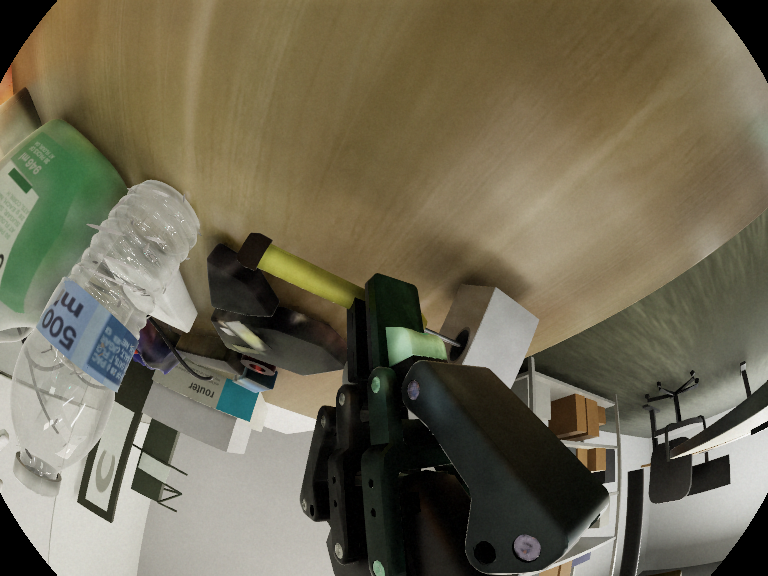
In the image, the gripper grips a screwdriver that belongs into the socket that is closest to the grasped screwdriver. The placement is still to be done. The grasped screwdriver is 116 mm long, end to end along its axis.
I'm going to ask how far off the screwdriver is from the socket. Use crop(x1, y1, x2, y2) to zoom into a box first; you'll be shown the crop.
crop(400, 280, 500, 380)
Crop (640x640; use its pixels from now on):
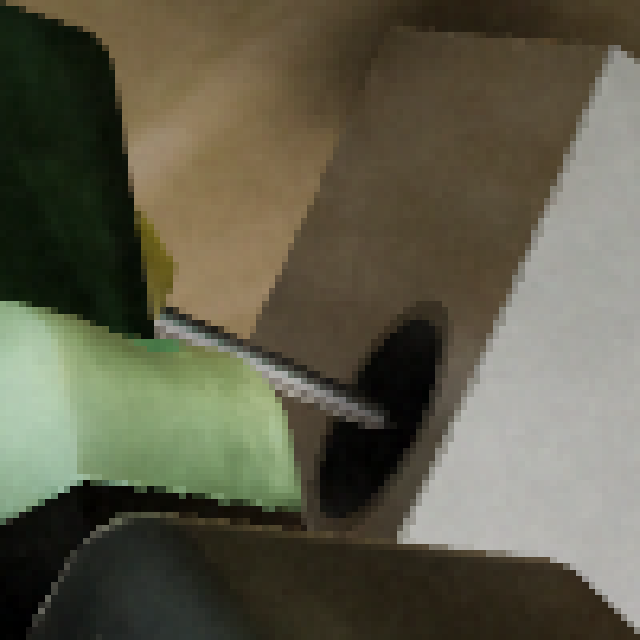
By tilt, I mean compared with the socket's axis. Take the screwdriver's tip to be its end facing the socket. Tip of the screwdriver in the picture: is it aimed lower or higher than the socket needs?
higher
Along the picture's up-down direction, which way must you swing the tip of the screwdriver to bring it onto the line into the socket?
Downward
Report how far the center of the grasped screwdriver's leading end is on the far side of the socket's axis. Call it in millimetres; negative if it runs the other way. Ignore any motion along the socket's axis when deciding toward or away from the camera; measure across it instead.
-2.6
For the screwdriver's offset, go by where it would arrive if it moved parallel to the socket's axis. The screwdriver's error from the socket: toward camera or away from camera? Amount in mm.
Toward camera, 2.6 mm.
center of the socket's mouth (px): (378, 418)
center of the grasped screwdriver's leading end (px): (396, 423)
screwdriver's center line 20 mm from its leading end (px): (220, 346)
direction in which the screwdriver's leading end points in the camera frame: [0.82, 0.41, 0.41]
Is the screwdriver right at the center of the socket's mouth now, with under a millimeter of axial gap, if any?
yes
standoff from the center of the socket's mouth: 0.1 mm
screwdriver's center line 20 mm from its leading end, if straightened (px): (218, 334)
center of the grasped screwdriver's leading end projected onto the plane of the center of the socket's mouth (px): (397, 424)
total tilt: 3 deg
